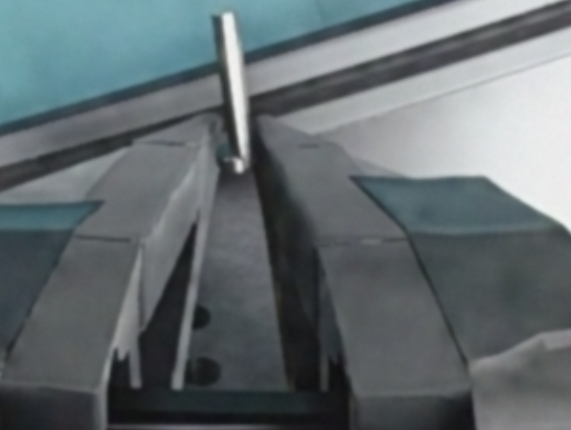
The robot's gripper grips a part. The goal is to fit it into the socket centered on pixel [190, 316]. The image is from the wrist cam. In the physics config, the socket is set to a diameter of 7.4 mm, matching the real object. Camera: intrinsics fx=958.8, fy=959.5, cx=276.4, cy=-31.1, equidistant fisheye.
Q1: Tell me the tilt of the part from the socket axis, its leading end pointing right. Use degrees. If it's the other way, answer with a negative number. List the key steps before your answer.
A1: Leading end at (236, 163)
20 mm back along its center line: (221, 57)
If it were straight, that would be at (239, 55)
The difference has a component of 17.6 px left
At about 6.24 px/mm, that's 17.6 / 6.24 = 2.8 mm
Its rear end leans asin(2.8 / 20) = 8° that way, so its leading end points right
=> 8
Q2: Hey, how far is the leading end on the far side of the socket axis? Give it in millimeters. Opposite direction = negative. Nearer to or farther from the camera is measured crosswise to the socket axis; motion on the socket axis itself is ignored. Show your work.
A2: Leading end at (236, 163), socket at (190, 316)
Gap along the axis ≈ 30.5 mm
Pushed straight in, it lands at (233, 304)
Its miss has a component of 12.7 px away from the camera
Scale that way ≈ 3.37 px/mm
Offset = 12.7 / 3.37 = 3.8 mm
=> 3.8
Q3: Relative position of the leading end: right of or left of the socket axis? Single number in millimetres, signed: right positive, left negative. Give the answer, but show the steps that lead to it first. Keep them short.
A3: Leading end at (236, 163), socket at (190, 316)
Gap along the axis ≈ 30.5 mm
Pushed straight in, it lands at (233, 304)
Its miss has a component of 42.7 px right
Scale that way ≈ 5.48 px/mm
Offset = 42.7 / 5.48 = 7.8 mm
=> 7.8
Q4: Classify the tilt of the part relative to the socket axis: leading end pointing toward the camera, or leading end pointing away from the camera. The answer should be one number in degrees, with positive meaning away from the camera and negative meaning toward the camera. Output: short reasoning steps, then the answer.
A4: Leading end at (236, 163)
20 mm back along its center line: (221, 57)
If it were straight, that would be at (239, 55)
The difference has a component of 0.6 px toward the camera
At about 2.51 px/mm, that's 0.6 / 2.51 = 0.2 mm
Its rear end leans asin(0.2 / 20) = 1° that way, so its leading end points away from the camera
=> 1
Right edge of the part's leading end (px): (256, 161)
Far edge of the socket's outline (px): (191, 304)
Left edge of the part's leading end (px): (216, 165)
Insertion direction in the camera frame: [-0.04, 0.95, 0.32]
